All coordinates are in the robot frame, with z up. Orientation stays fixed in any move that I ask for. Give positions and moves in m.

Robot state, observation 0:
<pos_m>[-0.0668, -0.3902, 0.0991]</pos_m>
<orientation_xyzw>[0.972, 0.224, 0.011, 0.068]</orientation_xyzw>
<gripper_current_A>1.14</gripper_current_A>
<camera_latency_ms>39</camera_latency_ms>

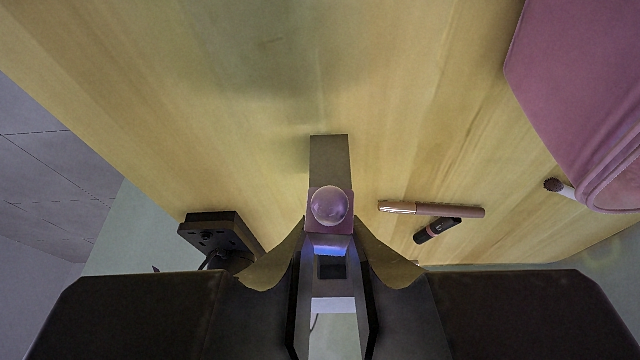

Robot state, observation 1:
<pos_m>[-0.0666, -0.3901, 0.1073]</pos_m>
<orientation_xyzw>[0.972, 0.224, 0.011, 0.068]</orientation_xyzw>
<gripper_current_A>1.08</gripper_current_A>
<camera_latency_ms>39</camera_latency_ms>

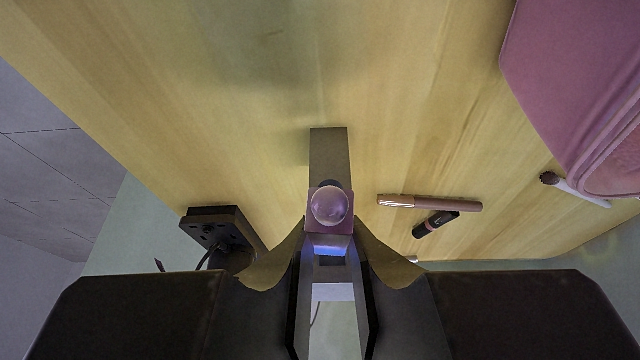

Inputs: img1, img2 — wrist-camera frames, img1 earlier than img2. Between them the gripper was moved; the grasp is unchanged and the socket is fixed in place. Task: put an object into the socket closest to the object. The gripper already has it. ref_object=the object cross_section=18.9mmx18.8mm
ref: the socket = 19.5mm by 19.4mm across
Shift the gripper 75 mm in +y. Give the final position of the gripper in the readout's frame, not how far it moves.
[-0.0666, -0.3151, 0.1073]

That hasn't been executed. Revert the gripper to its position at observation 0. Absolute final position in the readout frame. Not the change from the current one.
[-0.0668, -0.3902, 0.0991]
